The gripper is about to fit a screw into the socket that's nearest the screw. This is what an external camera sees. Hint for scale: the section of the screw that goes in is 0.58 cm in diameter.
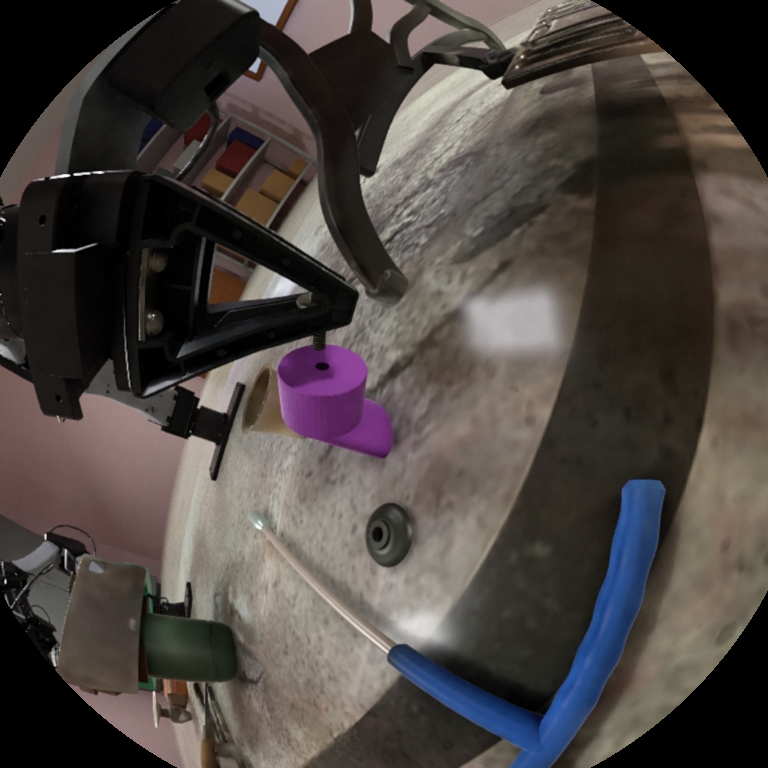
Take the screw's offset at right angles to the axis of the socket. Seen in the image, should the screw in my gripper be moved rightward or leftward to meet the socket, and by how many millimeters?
Rightward, 1.7 mm
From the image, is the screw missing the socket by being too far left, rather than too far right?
Yes
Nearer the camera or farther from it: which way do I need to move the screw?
Farther from it.
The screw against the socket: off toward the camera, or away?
toward the camera
